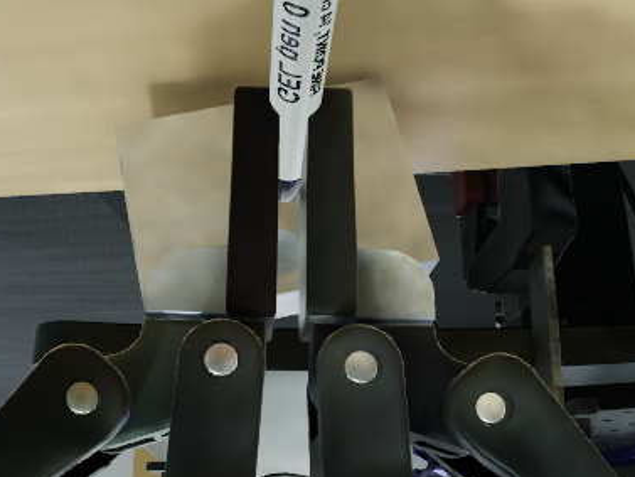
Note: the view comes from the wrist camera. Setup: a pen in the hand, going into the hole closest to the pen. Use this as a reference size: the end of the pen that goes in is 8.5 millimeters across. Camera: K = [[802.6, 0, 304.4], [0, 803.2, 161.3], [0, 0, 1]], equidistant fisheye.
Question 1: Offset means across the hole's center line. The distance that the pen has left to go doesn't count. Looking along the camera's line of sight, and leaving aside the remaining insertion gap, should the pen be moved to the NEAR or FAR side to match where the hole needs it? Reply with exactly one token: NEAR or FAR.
NEAR

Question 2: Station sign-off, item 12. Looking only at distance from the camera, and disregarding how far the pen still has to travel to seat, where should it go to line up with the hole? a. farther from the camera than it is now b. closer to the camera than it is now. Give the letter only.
b
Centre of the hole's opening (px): [279, 251]
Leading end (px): [285, 191]
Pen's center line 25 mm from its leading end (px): [291, 135]
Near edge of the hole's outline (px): [277, 274]
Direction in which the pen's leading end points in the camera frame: [-0.07, 0.42, 0.91]
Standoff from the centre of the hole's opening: 23.6 mm
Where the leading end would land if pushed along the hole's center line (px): [281, 231]
